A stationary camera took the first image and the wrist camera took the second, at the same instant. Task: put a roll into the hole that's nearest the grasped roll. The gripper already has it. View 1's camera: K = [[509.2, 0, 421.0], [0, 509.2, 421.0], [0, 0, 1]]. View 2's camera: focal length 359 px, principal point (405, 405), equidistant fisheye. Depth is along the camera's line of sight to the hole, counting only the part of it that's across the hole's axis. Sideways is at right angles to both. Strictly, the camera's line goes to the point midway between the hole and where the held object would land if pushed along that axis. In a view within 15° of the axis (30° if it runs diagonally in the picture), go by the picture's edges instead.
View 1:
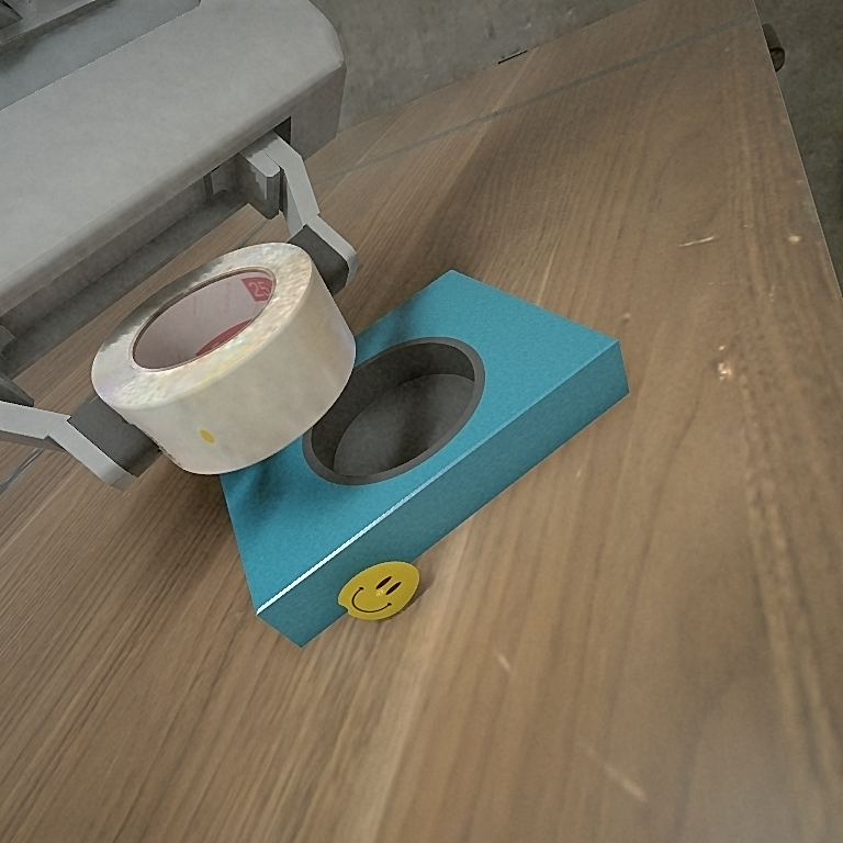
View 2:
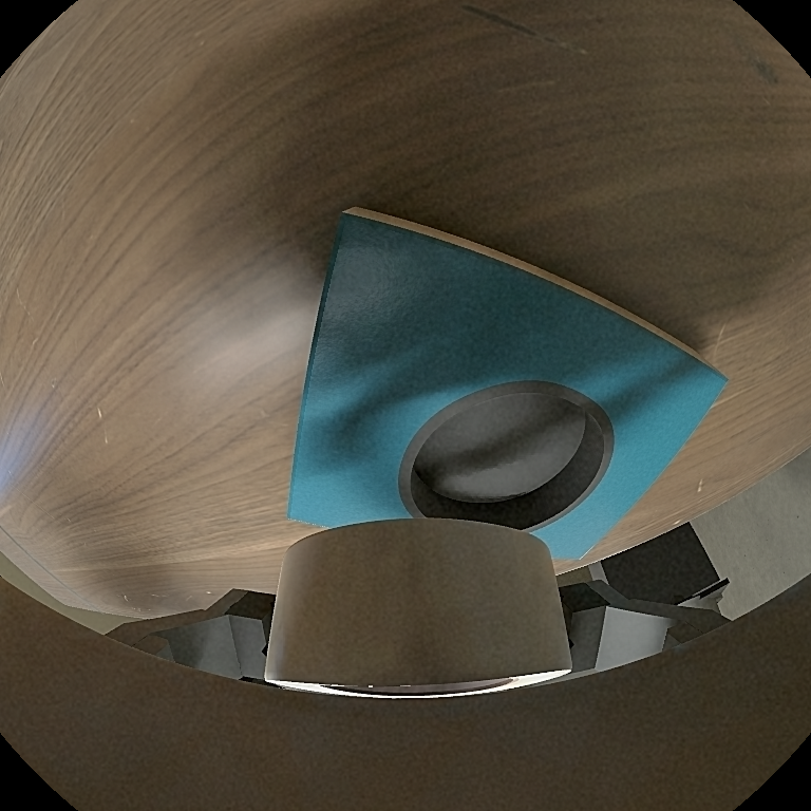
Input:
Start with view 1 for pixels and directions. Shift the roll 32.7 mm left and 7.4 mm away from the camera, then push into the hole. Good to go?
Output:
No. That move goes the wrong way. Swing the roll's rear end 2.4° left and 6.8° away from the camera, pivoting on its leading end. Move the roll 32.7 mm right and 7.4 mm away from the camera. Then slide it straight in.
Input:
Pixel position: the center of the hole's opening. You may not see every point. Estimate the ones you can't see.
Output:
(391, 402)
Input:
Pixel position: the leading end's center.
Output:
(260, 385)
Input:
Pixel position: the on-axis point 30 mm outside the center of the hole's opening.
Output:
(352, 340)
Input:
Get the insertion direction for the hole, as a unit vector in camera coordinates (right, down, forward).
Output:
[0.40, 0.68, 0.62]
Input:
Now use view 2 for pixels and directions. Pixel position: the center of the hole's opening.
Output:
(511, 478)
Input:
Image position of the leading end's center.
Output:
(416, 581)
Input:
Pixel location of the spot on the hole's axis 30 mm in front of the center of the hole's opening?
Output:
(532, 552)
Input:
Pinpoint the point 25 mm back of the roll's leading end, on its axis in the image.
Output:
(419, 677)
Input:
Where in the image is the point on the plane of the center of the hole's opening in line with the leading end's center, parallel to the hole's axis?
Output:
(413, 474)
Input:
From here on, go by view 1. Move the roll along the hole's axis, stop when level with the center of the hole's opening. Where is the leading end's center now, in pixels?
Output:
(324, 463)
